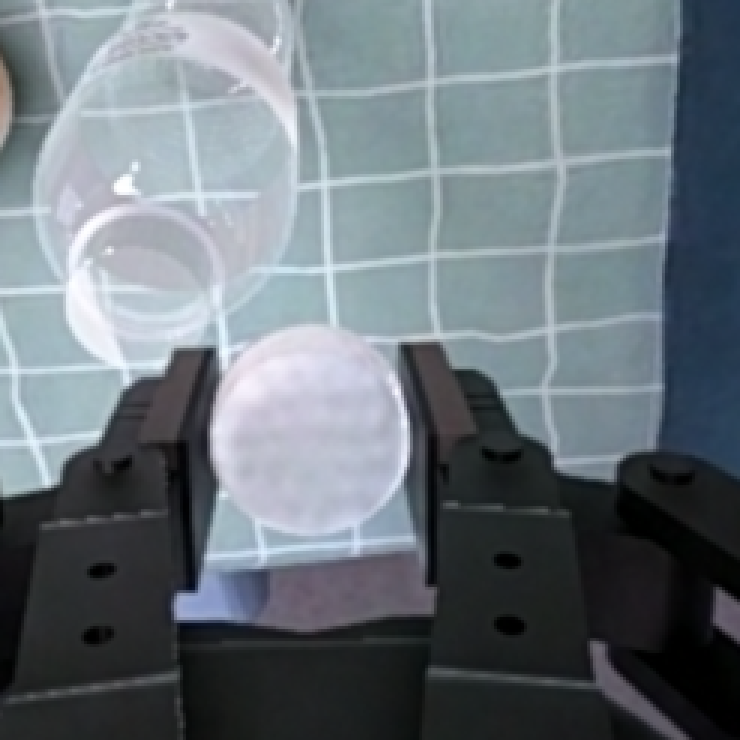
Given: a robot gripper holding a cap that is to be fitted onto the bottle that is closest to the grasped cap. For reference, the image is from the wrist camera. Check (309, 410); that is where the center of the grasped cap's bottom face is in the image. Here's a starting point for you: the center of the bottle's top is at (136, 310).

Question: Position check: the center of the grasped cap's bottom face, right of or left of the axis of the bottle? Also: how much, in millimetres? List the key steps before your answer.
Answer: Leading end at (309, 410), bottle at (136, 310)
Gap along the axis ≈ 25.8 mm
Pushed straight on, it lands at (306, 326)
Its miss has a component of 170.6 px right
Scale that way ≈ 5.45 px/mm
Offset = 170.6 / 5.45 = 31.3 mm
=> Right, 31.3 mm
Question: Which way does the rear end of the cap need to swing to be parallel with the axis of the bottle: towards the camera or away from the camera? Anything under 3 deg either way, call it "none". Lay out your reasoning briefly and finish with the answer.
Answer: If it were straight, the cap would be seen about 37° from end-on
It's seen about 24° from end-on
Its rear end leans 37 - 24 = 13° towards the camera, so its leading end points away from the camera
=> Away
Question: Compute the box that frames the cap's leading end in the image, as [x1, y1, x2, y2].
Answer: [215, 321, 402, 496]
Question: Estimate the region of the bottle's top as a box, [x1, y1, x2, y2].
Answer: [64, 246, 208, 369]
